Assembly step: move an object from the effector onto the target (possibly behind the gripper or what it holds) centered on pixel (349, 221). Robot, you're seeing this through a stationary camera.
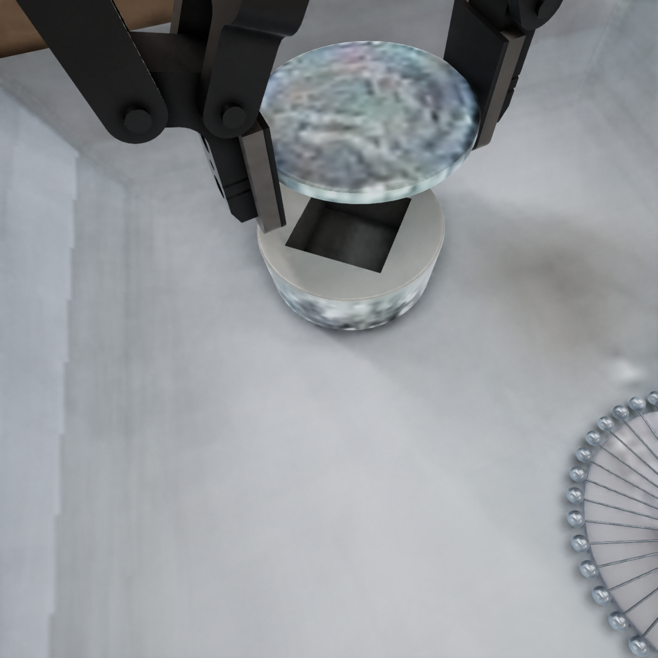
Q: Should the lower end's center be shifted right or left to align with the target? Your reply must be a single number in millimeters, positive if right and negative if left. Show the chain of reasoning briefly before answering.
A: Lower end at [361, 121], target at [349, 221]
Gap along the axis ≈ 27.2 mm
Pushed straight on, it lands at [361, 191]
Its miss has a component of 12.1 px right
Scale that way ≈ 3.05 px/mm
Offset = 12.1 / 3.05 = 4.0 mm
Answer: -4.0
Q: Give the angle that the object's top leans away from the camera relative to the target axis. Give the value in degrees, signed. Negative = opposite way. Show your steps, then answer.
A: If it were straight, the object would be seen about 51° from end-on
It's seen about 53° from end-on
Its top leans 53 - 51 = 2° away from the camera, so its lower end points toward the camera
Answer: +2
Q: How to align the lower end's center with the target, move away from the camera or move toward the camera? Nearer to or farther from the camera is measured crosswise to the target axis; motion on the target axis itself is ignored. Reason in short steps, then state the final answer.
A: Lower end at [361, 121], target at [349, 221]
Gap along the axis ≈ 27.2 mm
Pushed straight on, it lands at [361, 191]
Its miss has a component of 29.9 px away from the camera
Scale that way ≈ 2.31 px/mm
Offset = 29.9 / 2.31 = 12.9 mm
Answer: toward
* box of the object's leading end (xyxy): [249, 55, 477, 205]
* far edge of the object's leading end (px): [360, 55]
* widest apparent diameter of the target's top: 189 px
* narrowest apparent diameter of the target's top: 146 px
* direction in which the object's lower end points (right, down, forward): [0.06, 0.50, 0.87]
